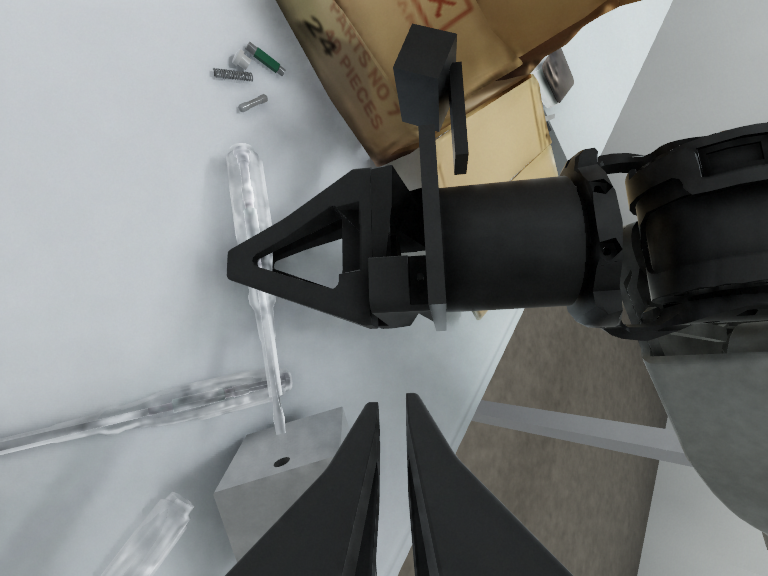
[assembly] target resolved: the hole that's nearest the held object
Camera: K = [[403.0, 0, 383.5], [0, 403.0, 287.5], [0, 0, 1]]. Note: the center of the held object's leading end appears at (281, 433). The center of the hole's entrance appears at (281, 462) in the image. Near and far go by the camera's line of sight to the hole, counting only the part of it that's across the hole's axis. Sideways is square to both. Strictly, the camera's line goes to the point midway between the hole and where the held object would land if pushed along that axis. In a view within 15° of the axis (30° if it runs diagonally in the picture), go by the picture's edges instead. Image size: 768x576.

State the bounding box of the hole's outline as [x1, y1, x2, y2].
[273, 457, 289, 467]
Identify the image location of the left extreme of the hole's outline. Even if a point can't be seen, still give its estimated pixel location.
(273, 465)
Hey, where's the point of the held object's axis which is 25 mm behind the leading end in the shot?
(273, 378)
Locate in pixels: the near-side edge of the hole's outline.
(282, 465)
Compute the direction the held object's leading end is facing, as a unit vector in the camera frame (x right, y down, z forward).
[0.20, 0.95, -0.22]
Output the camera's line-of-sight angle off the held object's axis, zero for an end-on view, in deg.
86
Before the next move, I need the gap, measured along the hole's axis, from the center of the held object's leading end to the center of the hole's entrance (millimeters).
9.7
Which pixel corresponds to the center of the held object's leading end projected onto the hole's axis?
(275, 441)
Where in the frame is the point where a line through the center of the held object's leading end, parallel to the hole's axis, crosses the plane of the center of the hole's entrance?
(287, 453)
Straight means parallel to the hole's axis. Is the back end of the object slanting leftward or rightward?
It slants rightward.
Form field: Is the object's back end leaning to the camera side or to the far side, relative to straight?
The back end leans 17° to the far side.
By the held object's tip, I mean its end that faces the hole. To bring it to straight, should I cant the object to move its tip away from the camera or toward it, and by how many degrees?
Tip away from the camera, 17°
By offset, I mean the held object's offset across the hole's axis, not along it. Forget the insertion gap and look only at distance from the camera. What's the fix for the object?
Move it toward the camera.
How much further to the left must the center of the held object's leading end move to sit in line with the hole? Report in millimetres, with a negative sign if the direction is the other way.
3.4
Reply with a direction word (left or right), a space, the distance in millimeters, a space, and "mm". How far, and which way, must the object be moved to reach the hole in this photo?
left 3.4 mm
